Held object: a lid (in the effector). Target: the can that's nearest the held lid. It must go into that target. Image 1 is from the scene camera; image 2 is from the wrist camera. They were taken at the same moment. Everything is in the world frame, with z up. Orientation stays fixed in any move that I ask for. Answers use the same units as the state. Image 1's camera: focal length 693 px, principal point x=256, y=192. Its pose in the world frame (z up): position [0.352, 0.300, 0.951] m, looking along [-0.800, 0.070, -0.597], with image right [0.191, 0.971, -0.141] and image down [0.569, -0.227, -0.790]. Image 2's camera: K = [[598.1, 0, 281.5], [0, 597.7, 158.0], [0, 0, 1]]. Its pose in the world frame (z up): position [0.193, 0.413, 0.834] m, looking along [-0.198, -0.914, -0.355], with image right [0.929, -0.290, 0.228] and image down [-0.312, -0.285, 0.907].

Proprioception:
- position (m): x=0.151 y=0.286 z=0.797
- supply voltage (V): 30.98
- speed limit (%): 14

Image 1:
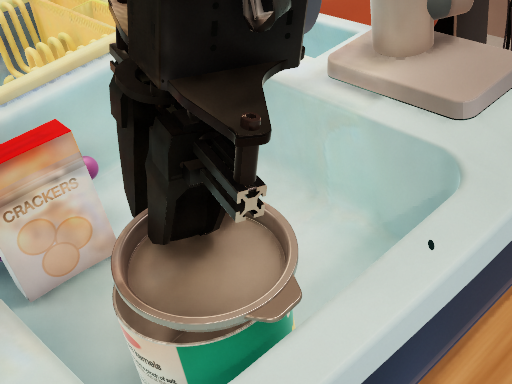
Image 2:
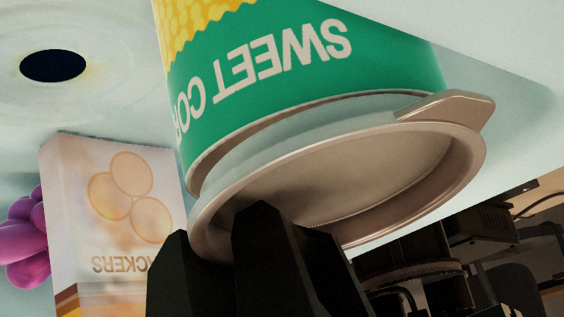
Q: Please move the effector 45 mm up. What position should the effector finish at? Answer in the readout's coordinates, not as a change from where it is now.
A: x=0.151 y=0.286 z=0.842
